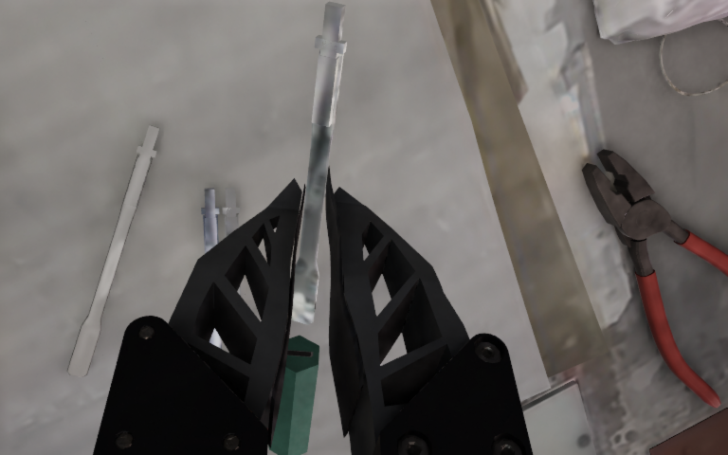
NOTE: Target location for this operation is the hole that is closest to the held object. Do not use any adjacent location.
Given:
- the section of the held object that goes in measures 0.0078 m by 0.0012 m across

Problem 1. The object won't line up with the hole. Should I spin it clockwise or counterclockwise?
Spin it 17° counterclockwise.
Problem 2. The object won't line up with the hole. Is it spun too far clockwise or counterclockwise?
It's spun 17° too far clockwise.
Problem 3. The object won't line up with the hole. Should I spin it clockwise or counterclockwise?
Spin it 17° counterclockwise.
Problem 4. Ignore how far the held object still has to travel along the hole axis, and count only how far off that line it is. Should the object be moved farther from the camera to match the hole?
Yes
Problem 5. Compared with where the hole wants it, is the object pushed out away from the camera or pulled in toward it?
Pulled in
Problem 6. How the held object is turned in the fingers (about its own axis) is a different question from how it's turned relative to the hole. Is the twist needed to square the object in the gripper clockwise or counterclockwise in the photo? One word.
counterclockwise
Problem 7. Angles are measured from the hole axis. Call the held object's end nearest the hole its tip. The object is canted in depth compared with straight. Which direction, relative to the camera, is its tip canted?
Toward the camera
